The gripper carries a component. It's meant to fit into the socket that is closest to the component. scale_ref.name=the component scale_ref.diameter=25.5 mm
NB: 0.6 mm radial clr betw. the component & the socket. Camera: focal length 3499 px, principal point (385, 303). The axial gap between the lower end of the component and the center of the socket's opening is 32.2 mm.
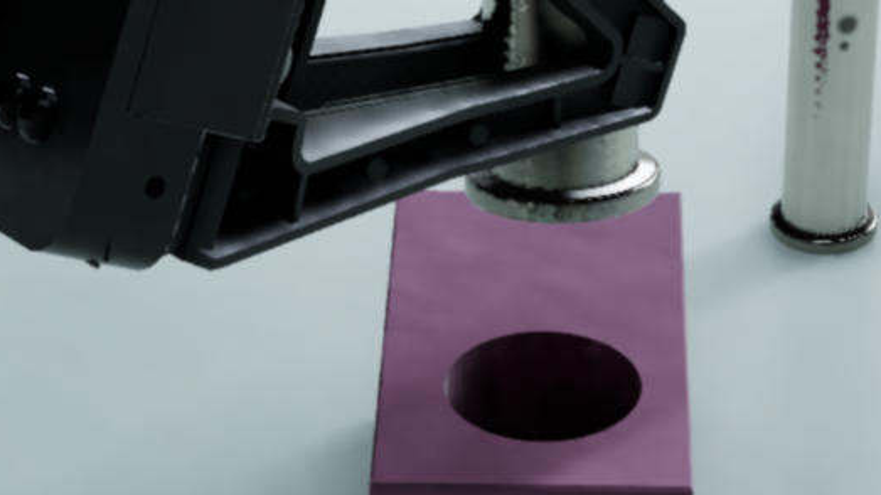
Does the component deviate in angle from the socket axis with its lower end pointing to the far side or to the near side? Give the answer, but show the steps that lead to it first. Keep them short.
If it were straight, the component would be seen about 59° from end-on
It's seen about 70° from end-on
Its tail end leans 70 - 59 = 11° to the far side, so its lower end points to the near side
=> Near side
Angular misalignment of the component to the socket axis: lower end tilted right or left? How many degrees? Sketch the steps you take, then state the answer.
Lower end at (562, 190)
20 mm back along its center line: (560, 44)
If it were straight, that would be at (563, 55)
The difference has a component of 3.3 px left
At about 7.86 px/mm, that's 3.3 / 7.86 = 0.4 mm
Its tail end leans asin(0.4 / 20) = 1° that way, so its lower end points right
=> 1° right
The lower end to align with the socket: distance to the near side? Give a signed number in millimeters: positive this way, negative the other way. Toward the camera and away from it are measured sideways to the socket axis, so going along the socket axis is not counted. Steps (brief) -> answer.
Lower end at (562, 190), socket at (543, 385)
Gap along the axis ≈ 32.2 mm
Pushed straight in, it lands at (560, 395)
Its miss has a component of 10.3 px to the near side
Scale that way ≈ 4.16 px/mm
Offset = 10.3 / 4.16 = 2.5 mm
=> -2.5
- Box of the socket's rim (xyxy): [444, 331, 641, 441]
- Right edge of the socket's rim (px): (641, 386)
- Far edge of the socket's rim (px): (543, 331)
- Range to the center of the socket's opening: 47.5 cm
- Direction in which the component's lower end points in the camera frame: [0.03, 0.93, 0.37]
